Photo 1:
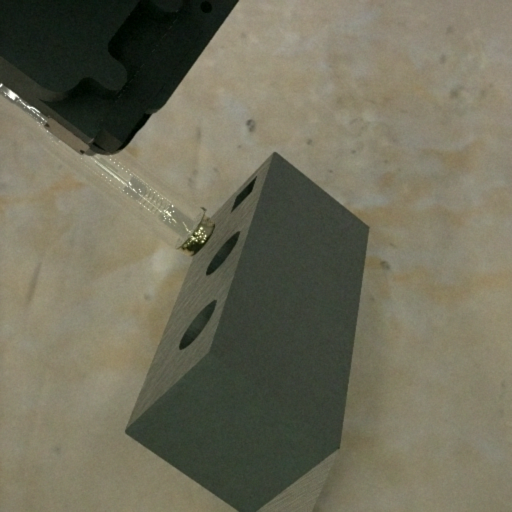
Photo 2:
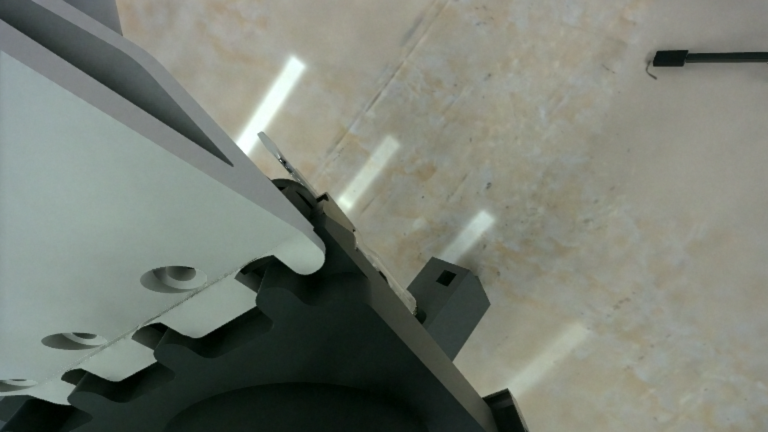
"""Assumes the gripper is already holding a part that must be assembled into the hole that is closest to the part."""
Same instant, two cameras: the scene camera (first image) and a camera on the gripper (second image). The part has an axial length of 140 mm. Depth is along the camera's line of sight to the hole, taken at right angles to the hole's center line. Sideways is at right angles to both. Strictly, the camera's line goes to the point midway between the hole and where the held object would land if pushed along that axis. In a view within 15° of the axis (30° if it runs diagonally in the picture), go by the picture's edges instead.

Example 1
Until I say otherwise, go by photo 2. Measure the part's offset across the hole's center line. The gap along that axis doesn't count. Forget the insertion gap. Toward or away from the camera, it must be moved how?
Toward the camera
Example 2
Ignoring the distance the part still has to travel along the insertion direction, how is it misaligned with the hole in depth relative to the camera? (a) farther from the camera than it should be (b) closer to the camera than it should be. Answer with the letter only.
a
